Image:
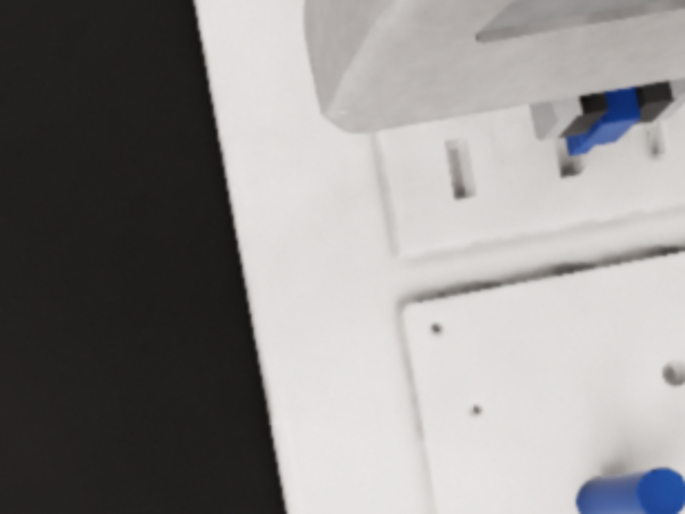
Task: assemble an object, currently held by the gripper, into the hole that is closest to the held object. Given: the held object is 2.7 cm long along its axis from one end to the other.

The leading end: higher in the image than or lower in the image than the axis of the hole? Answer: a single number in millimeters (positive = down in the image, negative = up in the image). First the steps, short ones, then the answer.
Leading end at (576, 129), hole at (571, 146)
Gap along the axis ≈ 10.0 mm
Pushed straight in, it lands at (563, 141)
Its miss has a component of 5.6 px up in the image
Scale that way ≈ 3.06 px/mm
Offset = 5.6 / 3.06 = 1.8 mm
Final answer: -1.8
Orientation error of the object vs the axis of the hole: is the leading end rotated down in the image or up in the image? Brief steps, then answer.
Leading end at (576, 129)
20 mm back along its center line: (605, 98)
If it were straight, that would be at (605, 103)
The difference has a component of 5.0 px up in the image
At about 3.35 px/mm, that's 5.0 / 3.35 = 1.5 mm
Its rear end leans asin(1.5 / 20) = 4° that way, so its leading end points down in the image
Final answer: down
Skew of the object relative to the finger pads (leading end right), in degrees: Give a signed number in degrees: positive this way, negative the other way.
0
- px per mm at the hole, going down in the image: 3.1
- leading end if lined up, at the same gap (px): (584, 135)
